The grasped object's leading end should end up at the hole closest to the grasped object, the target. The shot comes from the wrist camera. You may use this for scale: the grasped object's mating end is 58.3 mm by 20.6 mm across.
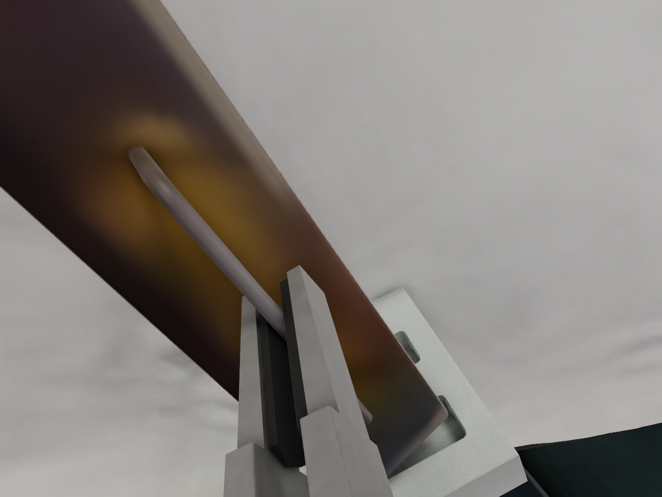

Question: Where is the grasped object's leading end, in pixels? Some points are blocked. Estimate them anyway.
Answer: (392, 446)
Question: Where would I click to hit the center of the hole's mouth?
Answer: (398, 444)
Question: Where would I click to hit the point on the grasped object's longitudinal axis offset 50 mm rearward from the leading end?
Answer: (339, 386)
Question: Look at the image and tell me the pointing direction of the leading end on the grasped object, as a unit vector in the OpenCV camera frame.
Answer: [0.49, 0.70, 0.51]
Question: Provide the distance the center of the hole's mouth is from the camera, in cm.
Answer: 25.0 cm
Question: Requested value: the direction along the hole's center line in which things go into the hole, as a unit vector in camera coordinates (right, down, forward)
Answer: [0.38, 0.70, 0.61]
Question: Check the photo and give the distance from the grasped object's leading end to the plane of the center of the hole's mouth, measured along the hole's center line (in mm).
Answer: 11 mm
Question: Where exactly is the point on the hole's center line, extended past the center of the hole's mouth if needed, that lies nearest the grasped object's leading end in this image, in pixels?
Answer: (391, 433)
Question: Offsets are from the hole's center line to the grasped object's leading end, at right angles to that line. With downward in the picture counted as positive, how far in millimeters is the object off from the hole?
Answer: +6 mm
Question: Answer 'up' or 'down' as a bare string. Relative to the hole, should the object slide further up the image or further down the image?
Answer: up
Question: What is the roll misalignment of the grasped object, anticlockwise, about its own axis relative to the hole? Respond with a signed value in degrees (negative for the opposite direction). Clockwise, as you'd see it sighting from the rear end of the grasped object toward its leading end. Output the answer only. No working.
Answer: 13.8
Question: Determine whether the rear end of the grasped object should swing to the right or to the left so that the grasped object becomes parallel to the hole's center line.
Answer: right
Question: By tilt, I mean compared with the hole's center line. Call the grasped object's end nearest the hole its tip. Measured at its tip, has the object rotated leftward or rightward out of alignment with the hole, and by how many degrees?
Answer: Rightward, 7.1°
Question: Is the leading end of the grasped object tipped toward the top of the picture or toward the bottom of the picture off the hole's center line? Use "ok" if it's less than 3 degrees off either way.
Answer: down
